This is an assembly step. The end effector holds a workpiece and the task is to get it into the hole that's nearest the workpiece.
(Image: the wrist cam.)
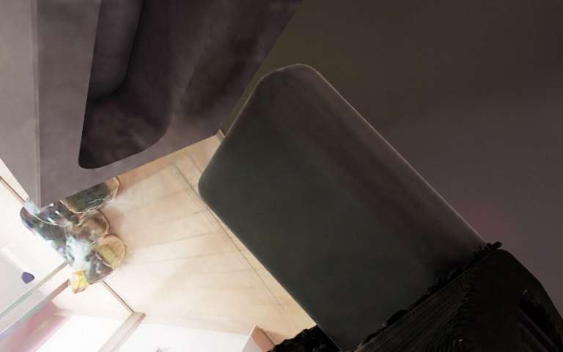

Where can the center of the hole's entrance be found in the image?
(145, 89)
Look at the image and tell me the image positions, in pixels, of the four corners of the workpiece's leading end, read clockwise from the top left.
(259, 70), (294, 59), (225, 162), (193, 181)
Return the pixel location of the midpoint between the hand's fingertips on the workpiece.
(419, 299)
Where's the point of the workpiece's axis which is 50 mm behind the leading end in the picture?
(333, 228)
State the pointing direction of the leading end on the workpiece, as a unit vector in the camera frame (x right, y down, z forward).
[-0.69, -0.73, 0.06]
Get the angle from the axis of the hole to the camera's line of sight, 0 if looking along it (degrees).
60°
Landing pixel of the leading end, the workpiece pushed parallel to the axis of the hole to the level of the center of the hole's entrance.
(211, 95)
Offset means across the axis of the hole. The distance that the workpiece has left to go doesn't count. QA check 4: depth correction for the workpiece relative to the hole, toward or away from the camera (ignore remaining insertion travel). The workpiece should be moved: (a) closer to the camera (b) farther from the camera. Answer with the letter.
a
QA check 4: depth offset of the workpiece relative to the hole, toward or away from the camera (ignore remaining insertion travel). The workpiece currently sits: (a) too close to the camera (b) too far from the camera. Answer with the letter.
b
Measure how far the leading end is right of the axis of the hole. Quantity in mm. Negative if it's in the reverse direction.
+15
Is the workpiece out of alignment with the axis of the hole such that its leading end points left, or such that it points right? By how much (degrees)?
left, 4°
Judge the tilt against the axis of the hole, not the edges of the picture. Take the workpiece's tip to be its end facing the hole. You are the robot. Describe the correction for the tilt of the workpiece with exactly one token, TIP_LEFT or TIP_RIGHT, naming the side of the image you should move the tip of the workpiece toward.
TIP_RIGHT
